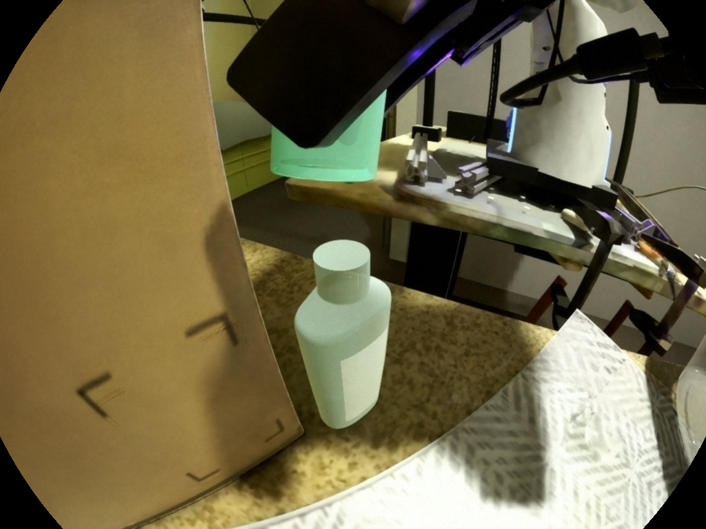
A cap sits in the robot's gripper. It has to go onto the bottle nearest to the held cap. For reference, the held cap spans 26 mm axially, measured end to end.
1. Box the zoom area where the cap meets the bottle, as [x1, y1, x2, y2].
[160, 120, 470, 430]
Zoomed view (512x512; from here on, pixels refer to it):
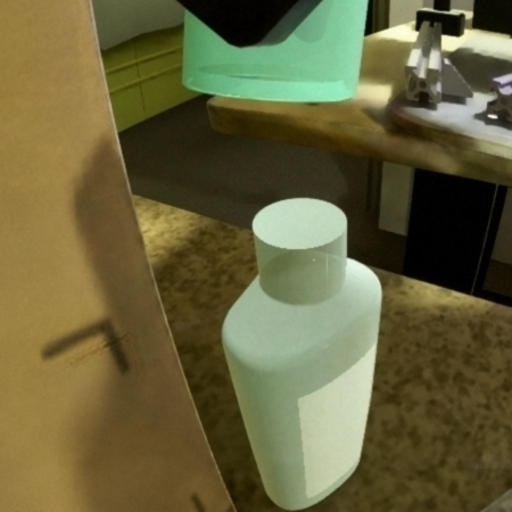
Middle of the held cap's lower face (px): [269, 87]
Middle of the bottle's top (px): [299, 221]
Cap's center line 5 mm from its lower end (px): [272, 49]
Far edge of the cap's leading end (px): [269, 76]
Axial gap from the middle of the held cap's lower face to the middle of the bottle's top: 29 mm
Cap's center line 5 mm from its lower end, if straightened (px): [267, 49]
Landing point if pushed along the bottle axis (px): [281, 265]
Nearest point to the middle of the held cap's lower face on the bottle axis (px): [293, 65]
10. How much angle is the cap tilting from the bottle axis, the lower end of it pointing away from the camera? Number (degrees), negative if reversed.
-7
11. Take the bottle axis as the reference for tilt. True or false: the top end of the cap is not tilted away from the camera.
False
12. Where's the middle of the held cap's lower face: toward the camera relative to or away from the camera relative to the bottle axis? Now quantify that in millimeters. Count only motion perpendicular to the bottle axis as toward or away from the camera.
Toward, 13 mm
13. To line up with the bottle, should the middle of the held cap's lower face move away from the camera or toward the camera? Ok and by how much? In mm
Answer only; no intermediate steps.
Away, 13 mm
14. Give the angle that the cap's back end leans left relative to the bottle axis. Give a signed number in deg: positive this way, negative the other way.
-7
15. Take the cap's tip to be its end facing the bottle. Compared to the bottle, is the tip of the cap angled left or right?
Left.
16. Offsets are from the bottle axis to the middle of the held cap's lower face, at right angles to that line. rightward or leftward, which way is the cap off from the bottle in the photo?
leftward
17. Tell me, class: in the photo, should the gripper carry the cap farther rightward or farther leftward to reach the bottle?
It should carry it farther rightward.
